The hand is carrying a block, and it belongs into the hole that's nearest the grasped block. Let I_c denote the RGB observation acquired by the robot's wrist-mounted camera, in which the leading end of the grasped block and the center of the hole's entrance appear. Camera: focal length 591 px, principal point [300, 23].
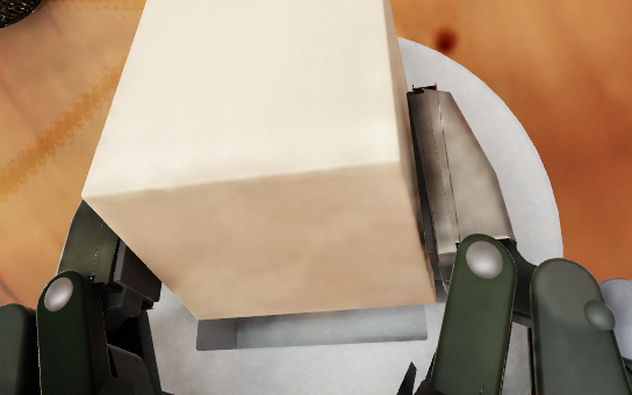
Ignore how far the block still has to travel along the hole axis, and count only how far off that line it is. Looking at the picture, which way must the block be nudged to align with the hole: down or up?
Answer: Down
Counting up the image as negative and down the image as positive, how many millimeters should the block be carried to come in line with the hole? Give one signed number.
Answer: +2.9 mm
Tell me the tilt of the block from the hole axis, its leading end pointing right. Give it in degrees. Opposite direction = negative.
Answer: 1
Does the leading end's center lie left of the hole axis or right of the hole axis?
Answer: Right
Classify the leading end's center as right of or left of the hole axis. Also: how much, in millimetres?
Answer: Right, 4.6 mm
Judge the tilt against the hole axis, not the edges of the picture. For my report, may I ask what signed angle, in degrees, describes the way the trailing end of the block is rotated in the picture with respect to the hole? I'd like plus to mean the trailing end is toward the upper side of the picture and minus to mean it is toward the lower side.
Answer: +9°
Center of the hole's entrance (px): [306, 217]
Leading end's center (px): [314, 193]
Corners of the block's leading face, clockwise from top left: [228, 115], [408, 89], [437, 304], [197, 321]
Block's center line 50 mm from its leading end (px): [260, 73]
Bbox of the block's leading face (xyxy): [197, 89, 437, 321]
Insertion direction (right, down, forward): [0.24, 0.60, 0.76]
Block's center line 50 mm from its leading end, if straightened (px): [260, 102]
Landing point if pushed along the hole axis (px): [321, 206]
